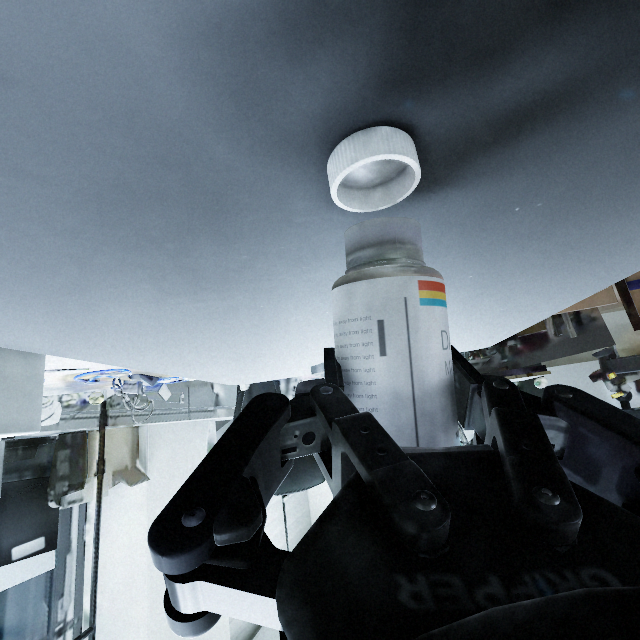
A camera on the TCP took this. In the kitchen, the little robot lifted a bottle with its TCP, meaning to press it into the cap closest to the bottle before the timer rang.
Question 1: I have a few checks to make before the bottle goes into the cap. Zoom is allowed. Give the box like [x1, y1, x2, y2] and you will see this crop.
[170, 90, 550, 470]
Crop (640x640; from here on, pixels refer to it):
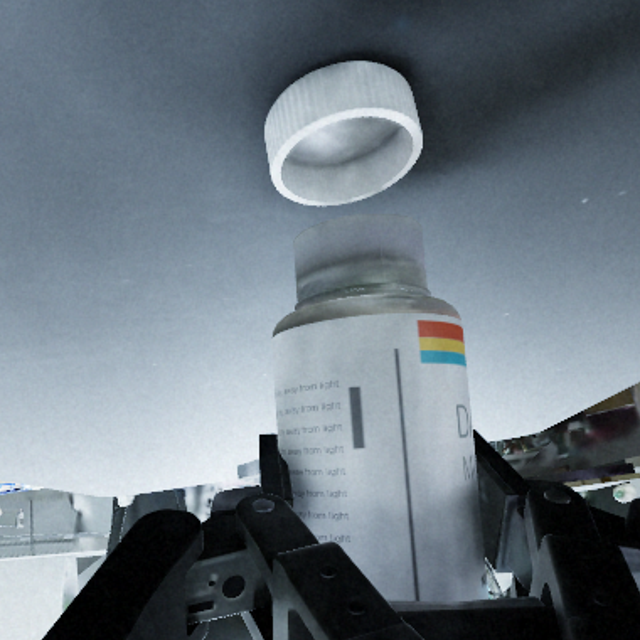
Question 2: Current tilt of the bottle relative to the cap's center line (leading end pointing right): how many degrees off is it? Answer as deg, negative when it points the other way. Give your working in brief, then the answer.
Leading end at [356, 238]
50 mm back along its center line: [370, 420]
If it were straight, that would be at [391, 414]
The difference has a component of 21.8 px left
At about 3.93 px/mm, that's 21.8 / 3.93 = 5.5 mm
Its tail end leans asin(5.5 / 50) = 6° that way, so its leading end points right
Answer: 6
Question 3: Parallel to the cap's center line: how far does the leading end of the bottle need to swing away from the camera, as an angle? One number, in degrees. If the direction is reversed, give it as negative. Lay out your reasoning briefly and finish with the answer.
If it were straight, the bottle would be seen about 63° from end-on
It's seen about 71° from end-on
Its tail end leans 71 - 63 = 8° farther from the camera, so its leading end points closer to the camera
Answer: 8
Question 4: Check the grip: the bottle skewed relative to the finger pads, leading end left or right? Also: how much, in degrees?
2° left
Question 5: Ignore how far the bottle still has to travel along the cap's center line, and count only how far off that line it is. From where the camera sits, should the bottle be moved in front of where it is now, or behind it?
in front
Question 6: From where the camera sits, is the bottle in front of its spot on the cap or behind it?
behind
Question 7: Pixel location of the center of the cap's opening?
[345, 163]
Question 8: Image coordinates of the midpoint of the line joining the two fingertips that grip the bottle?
[363, 457]
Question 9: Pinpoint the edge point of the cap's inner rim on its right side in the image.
[413, 144]
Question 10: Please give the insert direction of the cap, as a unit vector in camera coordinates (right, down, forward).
[-0.13, -0.96, 0.26]
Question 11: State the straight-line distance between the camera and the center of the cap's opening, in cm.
16.8 cm
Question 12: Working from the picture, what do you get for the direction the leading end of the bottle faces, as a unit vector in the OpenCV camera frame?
[-0.06, -0.99, 0.10]
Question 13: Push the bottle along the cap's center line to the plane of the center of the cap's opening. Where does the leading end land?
[346, 188]
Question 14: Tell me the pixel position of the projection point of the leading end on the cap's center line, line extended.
[356, 216]
